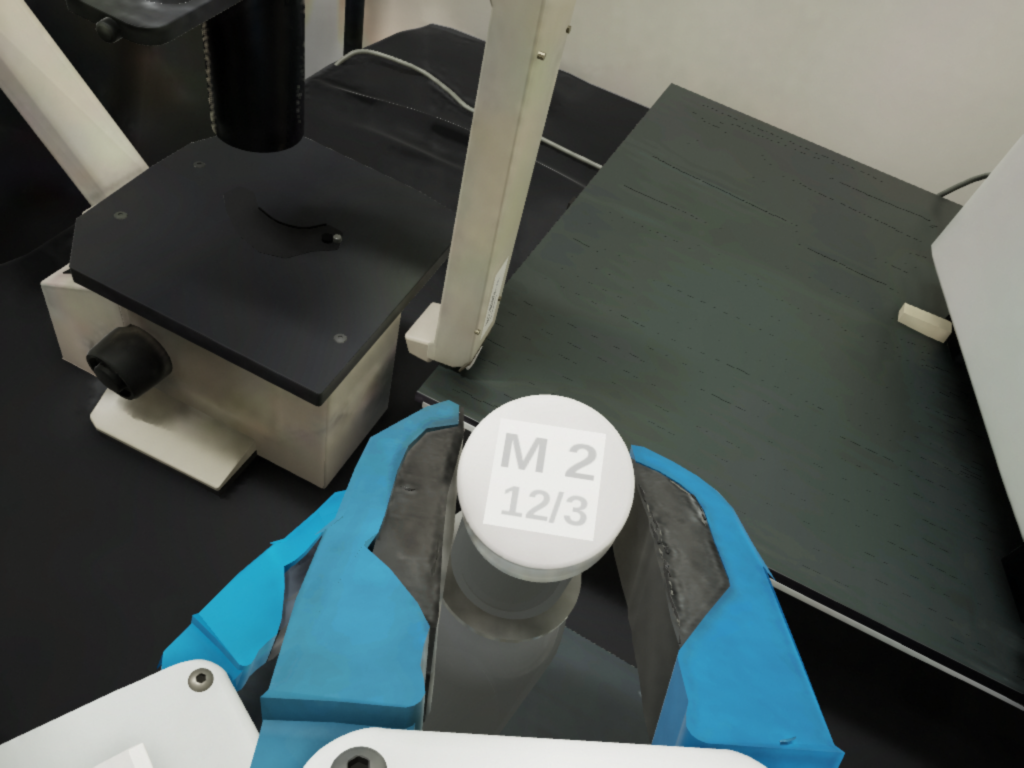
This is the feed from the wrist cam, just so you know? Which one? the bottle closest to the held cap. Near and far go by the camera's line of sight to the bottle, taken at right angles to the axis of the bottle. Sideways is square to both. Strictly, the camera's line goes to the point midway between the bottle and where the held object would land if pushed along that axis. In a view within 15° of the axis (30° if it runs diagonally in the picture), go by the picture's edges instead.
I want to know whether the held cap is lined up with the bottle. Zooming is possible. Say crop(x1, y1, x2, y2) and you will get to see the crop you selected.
crop(300, 370, 620, 690)
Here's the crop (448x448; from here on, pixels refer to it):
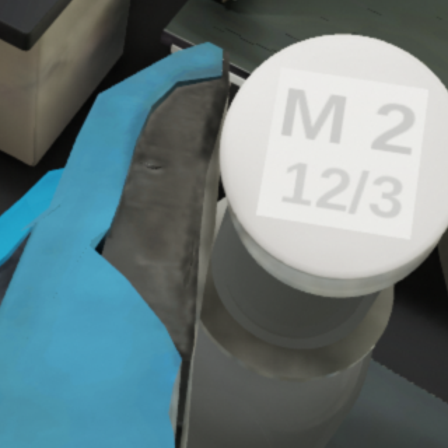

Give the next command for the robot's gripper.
Swing the held cap's top 3 degrees right and 26 degrees to the far side, pivoting on its bottom. Then push it straight on.
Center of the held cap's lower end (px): (339, 180)
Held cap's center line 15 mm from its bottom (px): (341, 165)
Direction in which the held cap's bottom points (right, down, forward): [0.01, 0.32, 0.95]
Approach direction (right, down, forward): [-0.22, 0.64, 0.74]
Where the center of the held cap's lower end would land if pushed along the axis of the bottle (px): (324, 210)
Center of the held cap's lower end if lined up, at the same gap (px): (336, 179)
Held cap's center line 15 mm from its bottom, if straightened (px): (360, 134)
